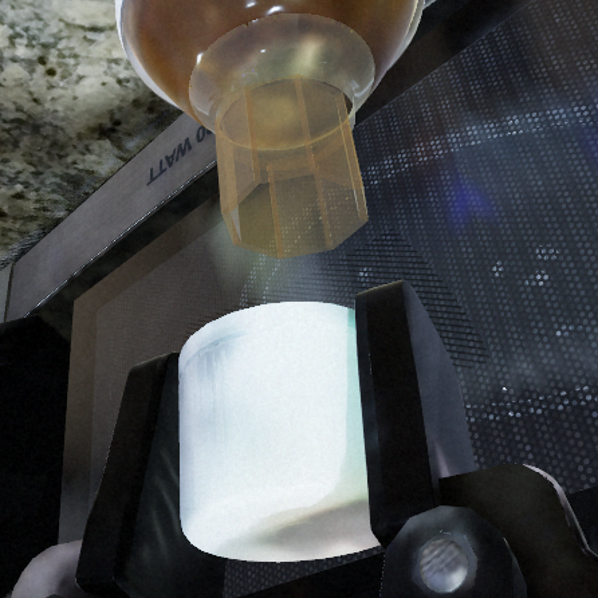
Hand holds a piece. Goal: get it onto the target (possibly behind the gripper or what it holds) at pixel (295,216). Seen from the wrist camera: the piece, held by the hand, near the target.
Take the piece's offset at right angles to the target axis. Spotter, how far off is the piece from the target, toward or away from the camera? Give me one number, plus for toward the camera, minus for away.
+3 mm
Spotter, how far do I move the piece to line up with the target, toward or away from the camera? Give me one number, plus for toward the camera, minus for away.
-3 mm
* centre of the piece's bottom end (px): (284, 355)
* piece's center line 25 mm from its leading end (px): (305, 535)
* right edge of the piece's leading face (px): (390, 343)
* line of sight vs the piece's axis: 63°
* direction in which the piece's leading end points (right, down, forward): [-0.06, -0.78, 0.63]
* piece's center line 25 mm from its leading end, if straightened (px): (305, 535)
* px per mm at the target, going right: 6.0
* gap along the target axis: 27 mm
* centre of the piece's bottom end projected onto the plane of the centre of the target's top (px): (266, 209)
